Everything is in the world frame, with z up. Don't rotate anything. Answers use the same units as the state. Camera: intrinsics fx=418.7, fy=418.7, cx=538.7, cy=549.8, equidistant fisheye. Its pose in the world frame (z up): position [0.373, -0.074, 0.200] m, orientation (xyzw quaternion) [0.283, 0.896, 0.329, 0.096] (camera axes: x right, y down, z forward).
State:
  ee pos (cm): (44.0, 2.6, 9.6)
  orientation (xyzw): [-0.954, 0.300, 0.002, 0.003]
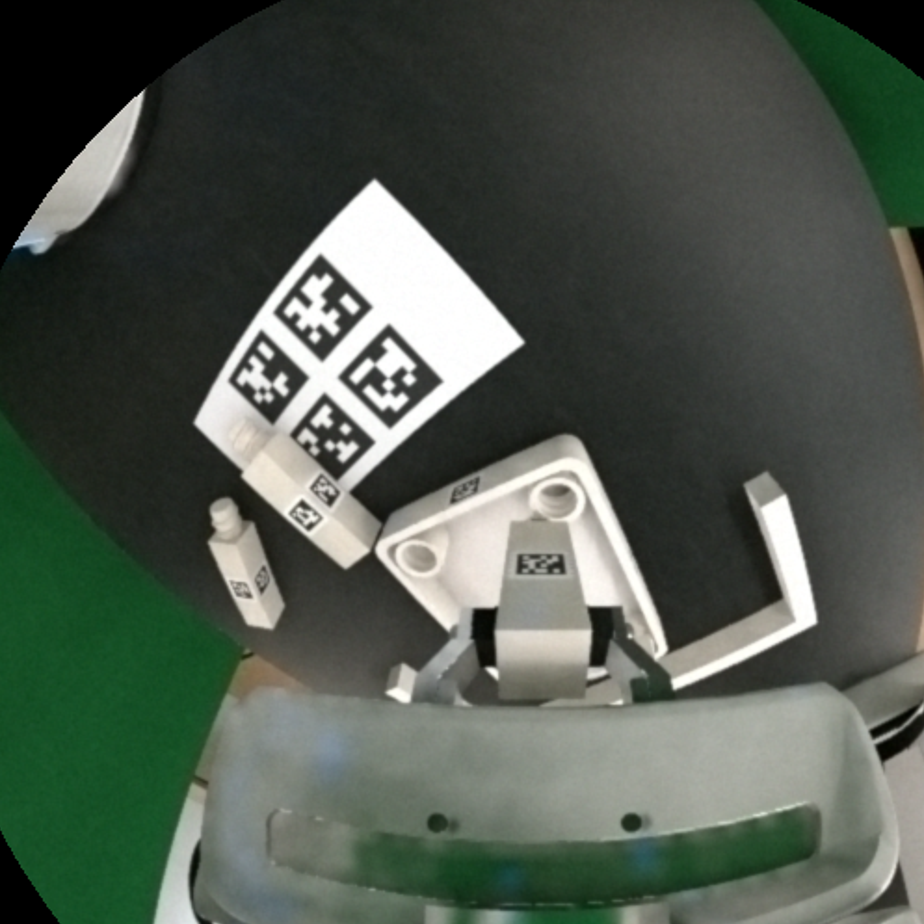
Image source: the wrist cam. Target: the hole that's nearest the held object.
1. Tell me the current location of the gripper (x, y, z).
(44.0, 2.6, 9.6)
